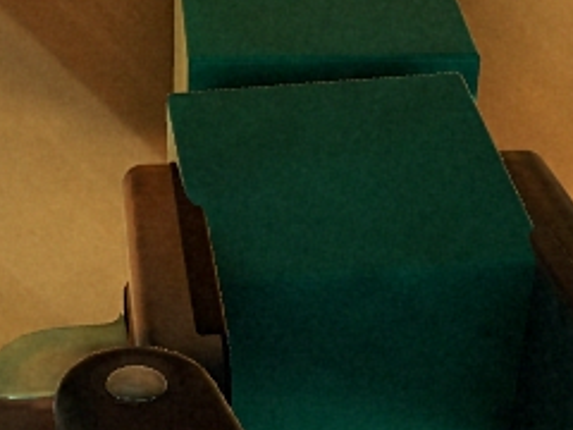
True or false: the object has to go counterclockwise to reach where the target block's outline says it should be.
False.
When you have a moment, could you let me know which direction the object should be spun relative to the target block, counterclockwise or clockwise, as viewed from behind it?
Clockwise
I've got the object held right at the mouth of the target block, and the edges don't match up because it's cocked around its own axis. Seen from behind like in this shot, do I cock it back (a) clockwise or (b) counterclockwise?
a
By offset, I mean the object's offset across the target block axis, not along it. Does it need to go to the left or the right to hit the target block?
right
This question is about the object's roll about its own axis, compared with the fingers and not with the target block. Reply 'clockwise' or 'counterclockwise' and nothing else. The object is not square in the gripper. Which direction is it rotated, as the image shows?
counterclockwise
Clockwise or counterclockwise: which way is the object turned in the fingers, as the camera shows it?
counterclockwise
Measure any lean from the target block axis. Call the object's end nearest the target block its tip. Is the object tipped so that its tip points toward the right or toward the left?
Its tip points toward the left.
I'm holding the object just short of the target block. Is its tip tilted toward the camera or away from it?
Toward the camera.
